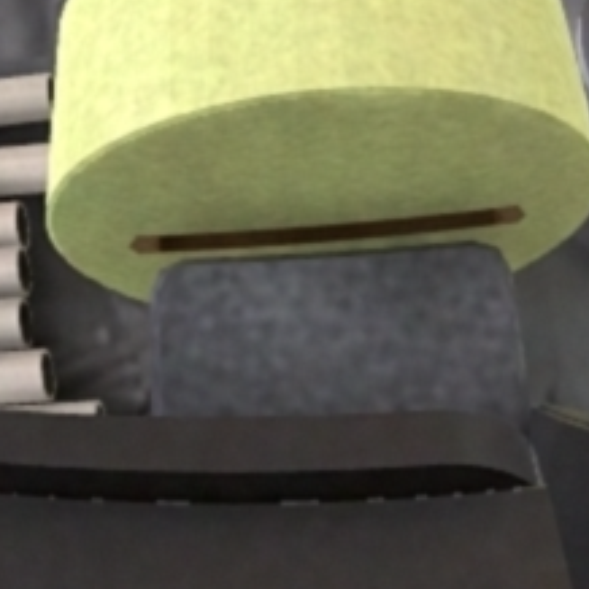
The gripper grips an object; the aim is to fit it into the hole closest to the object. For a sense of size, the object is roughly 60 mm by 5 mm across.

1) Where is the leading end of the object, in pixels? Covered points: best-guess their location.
(329, 251)

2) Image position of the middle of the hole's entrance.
(328, 233)

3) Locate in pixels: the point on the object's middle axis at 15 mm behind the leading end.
(336, 337)

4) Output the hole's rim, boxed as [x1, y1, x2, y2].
[149, 207, 506, 252]

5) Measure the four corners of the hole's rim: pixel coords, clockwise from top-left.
(149, 236), (506, 207), (501, 223), (155, 252)

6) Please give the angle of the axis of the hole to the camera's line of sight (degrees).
67

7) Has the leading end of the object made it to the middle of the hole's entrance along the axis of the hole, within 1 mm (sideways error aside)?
no

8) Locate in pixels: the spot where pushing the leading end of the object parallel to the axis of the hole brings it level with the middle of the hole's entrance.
(326, 219)

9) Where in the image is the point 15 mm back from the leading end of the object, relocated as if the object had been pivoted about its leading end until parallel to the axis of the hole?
(337, 335)

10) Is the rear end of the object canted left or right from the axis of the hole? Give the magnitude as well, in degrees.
1 degree left

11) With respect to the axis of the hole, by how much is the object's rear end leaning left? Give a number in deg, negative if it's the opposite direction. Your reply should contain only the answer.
1

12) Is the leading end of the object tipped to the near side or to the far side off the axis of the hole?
near side

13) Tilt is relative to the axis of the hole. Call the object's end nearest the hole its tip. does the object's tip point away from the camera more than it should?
no

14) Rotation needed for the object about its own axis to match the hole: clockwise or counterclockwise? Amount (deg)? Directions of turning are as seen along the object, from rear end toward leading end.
1 degree counterclockwise

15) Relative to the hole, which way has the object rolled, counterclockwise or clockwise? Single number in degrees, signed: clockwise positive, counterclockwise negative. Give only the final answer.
1

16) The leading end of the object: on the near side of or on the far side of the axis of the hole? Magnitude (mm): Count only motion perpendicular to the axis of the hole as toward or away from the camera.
6.2 mm to the near side

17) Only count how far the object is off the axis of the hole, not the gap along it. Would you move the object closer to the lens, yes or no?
No
